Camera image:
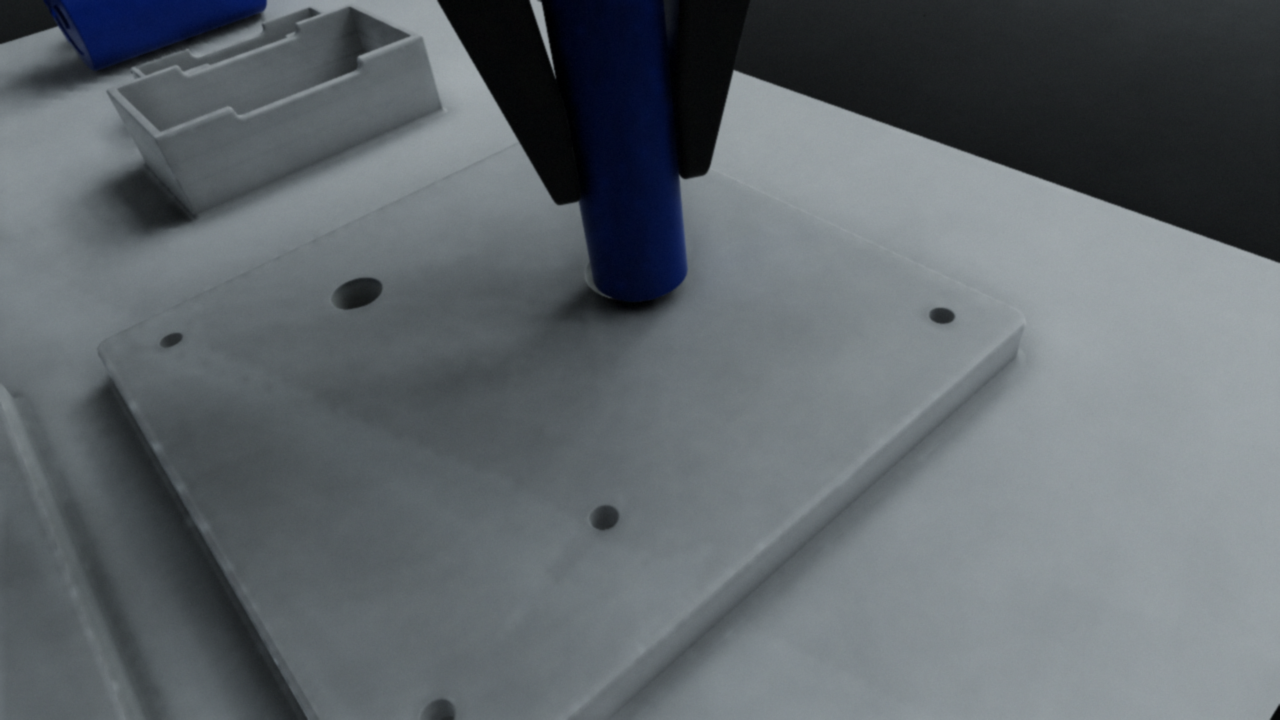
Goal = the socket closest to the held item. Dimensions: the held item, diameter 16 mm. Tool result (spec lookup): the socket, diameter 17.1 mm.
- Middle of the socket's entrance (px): (634, 268)
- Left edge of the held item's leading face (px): (593, 280)
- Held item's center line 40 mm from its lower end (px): (608, 38)
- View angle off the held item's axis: 54°
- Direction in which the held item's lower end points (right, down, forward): [0.11, 0.74, 0.66]
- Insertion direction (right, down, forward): [0.10, 0.73, 0.67]
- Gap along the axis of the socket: 1.8 mm
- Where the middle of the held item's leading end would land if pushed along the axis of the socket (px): (641, 282)

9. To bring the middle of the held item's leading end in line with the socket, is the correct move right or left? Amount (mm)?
Left, 0.9 mm

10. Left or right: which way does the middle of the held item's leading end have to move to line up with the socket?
Left

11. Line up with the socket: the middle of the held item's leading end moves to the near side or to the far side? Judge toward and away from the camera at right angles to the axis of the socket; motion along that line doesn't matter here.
Far side

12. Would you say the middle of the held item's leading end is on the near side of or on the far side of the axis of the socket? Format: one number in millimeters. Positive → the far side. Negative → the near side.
-4.3
